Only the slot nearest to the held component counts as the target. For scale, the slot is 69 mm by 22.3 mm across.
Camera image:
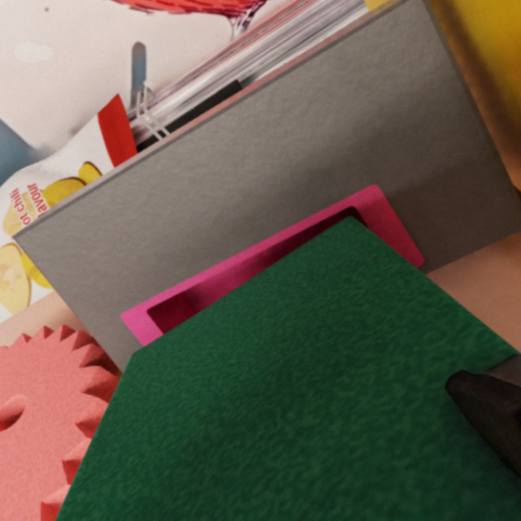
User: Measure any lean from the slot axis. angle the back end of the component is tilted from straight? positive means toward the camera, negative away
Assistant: +12°
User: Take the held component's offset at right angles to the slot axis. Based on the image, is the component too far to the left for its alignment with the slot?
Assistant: No
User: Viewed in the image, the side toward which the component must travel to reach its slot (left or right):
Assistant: Left
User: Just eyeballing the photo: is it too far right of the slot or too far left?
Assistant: It's too far right.
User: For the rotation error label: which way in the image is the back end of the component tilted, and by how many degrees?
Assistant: Right, 6°
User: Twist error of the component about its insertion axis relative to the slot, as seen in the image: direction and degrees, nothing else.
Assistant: counterclockwise 2°
